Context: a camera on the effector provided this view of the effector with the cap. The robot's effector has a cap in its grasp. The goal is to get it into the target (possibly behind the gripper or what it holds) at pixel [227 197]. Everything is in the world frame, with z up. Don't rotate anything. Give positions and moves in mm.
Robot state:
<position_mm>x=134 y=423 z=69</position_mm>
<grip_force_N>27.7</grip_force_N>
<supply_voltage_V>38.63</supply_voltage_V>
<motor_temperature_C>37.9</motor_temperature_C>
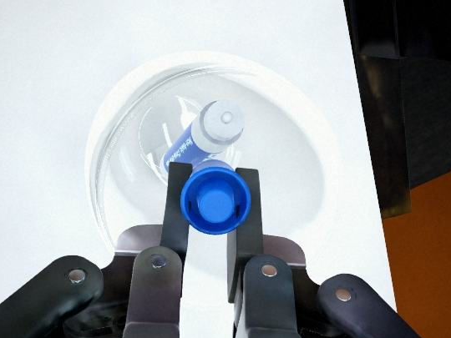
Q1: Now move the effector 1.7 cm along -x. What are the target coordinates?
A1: x=117 y=423 z=69
